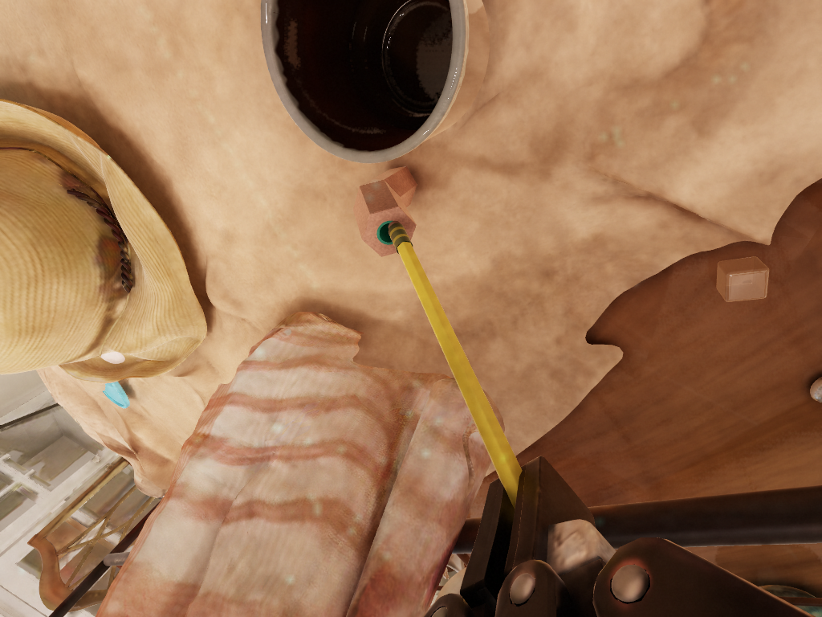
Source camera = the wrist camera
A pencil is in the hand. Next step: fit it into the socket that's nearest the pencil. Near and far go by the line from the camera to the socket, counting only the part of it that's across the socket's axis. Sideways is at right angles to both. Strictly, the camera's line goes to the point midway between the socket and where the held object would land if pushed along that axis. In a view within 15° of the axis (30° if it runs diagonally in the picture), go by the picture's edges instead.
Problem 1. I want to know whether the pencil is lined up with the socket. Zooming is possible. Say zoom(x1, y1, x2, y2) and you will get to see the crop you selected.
zoom(330, 180, 430, 280)
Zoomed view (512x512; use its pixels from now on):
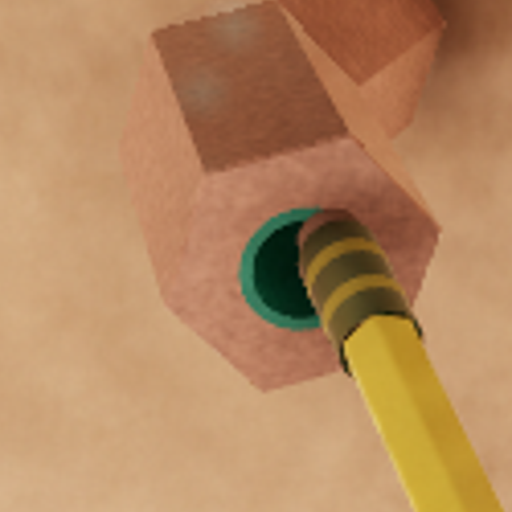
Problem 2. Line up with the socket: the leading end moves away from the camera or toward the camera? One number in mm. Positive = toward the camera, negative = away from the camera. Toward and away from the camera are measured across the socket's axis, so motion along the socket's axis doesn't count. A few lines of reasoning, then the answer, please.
Leading end at (326, 231), socket at (305, 269)
Gap along the axis ≈ 1.2 mm
Pushed straight in, it lands at (324, 225)
Its miss has a component of 31.8 px toward the camera
Scale that way ≈ 9.56 px/mm
Offset = 31.8 / 9.56 = 3.3 mm
Answer: -3.3
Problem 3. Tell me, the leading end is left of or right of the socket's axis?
Right
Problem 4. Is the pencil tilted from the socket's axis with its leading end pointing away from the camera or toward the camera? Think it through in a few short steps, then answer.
If it were straight, the pencil would be seen about 27° from end-on
It's seen about 39° from end-on
Its rear end leans 39 - 27 = 12° away from the camera, so its leading end points toward the camera
Answer: Toward
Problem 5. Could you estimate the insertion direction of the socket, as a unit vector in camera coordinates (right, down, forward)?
[-0.24, -0.60, 0.77]
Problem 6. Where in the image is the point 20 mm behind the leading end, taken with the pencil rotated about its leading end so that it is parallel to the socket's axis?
(374, 329)
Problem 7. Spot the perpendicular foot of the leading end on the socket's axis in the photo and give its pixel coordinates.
(307, 275)
